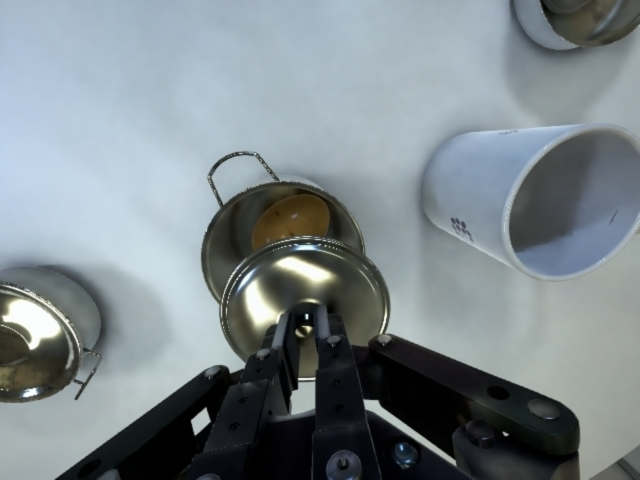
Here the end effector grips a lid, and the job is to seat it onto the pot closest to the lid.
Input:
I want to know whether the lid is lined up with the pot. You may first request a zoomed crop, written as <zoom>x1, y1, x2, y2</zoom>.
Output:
<zoom>140, 140, 460, 460</zoom>
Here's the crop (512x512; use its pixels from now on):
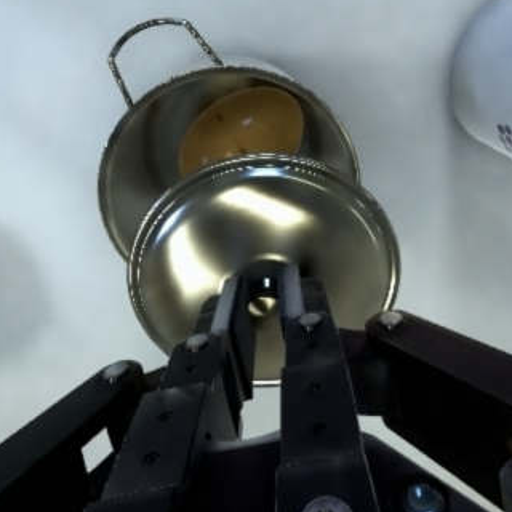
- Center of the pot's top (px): (233, 197)
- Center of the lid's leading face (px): (266, 281)
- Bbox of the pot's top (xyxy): [97, 66, 360, 308]
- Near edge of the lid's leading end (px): (258, 153)
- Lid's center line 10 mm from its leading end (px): (266, 298)
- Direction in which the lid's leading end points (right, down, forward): [-0.06, -0.34, 0.94]
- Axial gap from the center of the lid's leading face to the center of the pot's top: 14.0 mm
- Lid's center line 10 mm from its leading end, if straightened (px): (268, 297)
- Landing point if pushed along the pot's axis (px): (263, 260)
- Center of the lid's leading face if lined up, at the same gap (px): (233, 213)
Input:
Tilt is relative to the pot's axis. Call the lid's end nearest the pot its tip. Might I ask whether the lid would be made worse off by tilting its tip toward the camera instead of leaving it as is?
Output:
Yes
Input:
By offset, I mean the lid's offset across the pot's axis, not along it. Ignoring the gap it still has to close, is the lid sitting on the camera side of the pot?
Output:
No
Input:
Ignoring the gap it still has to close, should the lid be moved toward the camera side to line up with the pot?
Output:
Yes
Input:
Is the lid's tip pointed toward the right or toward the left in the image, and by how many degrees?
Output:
Toward the right, 3°
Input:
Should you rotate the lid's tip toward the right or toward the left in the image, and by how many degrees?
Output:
Toward the left, 3°
